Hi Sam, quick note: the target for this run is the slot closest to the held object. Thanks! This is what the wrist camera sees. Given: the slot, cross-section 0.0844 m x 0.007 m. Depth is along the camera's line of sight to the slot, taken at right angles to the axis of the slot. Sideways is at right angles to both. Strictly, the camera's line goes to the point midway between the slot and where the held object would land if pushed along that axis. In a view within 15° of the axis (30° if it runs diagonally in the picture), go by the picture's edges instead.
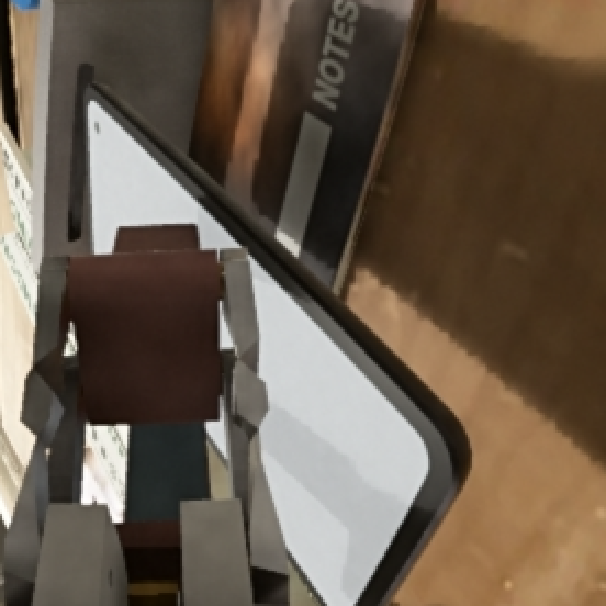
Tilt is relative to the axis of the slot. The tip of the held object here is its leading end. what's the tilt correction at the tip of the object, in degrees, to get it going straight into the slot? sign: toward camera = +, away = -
+4°
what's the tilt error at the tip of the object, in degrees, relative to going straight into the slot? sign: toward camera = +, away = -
-4°
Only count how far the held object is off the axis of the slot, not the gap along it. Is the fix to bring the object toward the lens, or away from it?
Away from the lens, 3.9 mm.
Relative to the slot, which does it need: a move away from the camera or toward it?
away
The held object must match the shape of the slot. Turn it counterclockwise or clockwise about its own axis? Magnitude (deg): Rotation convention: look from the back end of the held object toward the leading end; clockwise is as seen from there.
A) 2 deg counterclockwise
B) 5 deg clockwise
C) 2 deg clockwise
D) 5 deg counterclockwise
B
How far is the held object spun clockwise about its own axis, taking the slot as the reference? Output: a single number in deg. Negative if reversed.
-5
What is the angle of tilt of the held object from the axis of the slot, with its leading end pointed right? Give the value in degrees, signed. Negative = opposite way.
0
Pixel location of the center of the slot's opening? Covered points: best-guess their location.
[78, 158]
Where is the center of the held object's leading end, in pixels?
[92, 176]
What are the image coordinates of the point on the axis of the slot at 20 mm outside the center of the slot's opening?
[97, 181]
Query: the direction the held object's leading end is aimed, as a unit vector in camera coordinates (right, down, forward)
[-0.45, -0.59, 0.67]
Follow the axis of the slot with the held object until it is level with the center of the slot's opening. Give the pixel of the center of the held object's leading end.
[73, 152]
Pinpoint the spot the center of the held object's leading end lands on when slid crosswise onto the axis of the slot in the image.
[98, 182]
